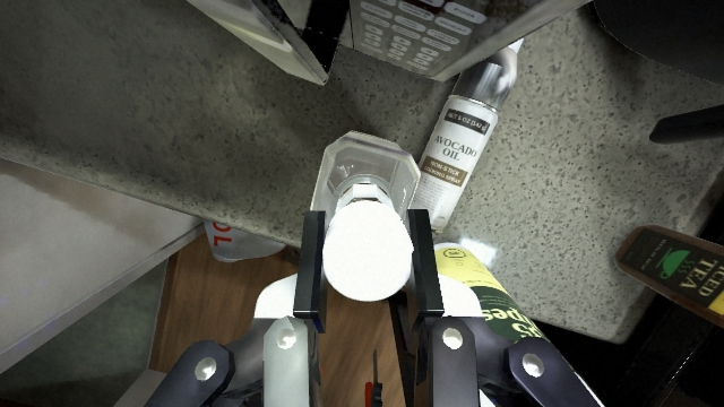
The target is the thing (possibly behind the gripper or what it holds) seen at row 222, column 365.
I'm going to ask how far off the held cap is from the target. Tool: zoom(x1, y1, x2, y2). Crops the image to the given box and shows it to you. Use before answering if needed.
zoom(280, 150, 440, 310)
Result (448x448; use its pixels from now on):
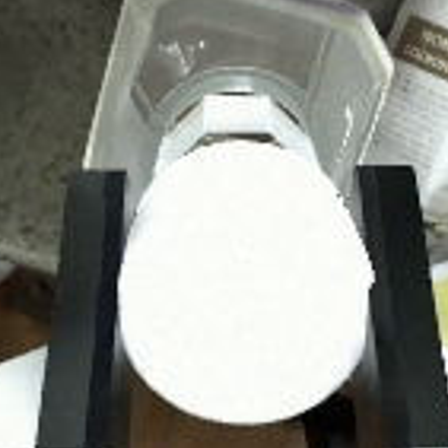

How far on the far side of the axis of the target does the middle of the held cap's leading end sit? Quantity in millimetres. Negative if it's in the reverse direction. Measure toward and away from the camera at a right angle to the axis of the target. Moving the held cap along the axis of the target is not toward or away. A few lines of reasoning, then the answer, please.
Leading end at (240, 251), target at (237, 203)
Gap along the axis ≈ 8.7 mm
Pushed straight on, it lands at (239, 229)
Its miss has a component of 25.8 px away from the camera
Scale that way ≈ 6.36 px/mm
Offset = 25.8 / 6.36 = 4.1 mm
=> 4.1

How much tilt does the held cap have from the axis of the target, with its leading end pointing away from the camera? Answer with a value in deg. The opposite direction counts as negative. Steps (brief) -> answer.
If it were straight, the held cap would be seen about 22° from end-on
It's seen about 20° from end-on
Its rear end leans 22 - 20 = 2° toward the camera, so its leading end points away from the camera
=> 2

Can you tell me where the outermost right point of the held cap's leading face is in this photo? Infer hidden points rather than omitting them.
(354, 246)

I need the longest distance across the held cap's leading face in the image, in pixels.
227 px

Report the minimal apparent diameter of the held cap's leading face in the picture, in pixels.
212 px

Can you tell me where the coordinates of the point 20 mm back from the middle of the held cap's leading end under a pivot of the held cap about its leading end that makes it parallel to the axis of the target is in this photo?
(243, 316)

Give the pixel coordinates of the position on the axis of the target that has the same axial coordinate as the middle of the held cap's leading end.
(238, 223)
